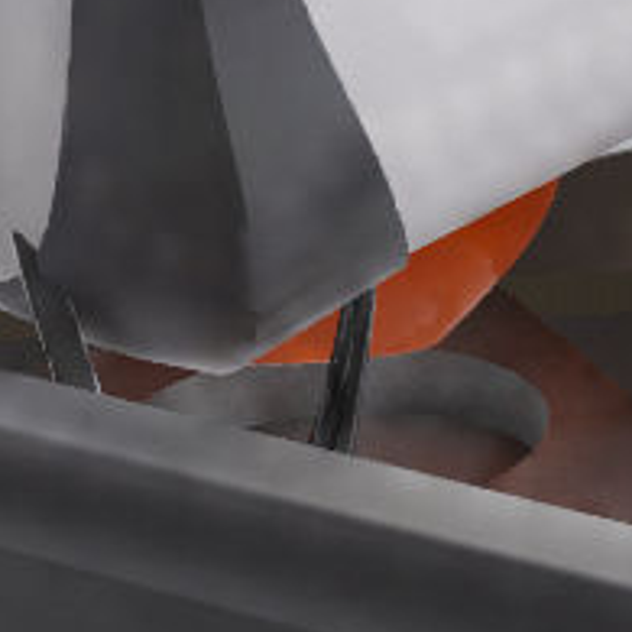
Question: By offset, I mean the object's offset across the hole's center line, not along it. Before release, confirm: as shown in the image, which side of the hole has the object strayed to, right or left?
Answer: Left
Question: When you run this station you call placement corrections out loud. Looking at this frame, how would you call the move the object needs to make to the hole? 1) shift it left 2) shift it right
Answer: 2
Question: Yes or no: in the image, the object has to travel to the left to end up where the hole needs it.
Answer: No
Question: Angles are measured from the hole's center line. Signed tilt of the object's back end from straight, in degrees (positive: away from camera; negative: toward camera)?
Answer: +16°
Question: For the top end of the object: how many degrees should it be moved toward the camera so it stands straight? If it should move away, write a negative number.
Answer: +16°
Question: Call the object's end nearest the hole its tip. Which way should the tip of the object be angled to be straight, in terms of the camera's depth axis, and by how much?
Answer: Away from the camera, 16°
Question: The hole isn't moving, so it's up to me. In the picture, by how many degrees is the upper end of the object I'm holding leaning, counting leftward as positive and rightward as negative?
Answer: -2°
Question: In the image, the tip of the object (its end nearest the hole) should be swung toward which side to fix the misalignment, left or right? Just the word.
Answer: right
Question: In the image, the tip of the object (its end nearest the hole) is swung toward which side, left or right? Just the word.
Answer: left
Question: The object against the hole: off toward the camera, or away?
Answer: away
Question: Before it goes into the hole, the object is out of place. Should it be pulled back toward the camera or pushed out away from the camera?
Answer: Pulled back
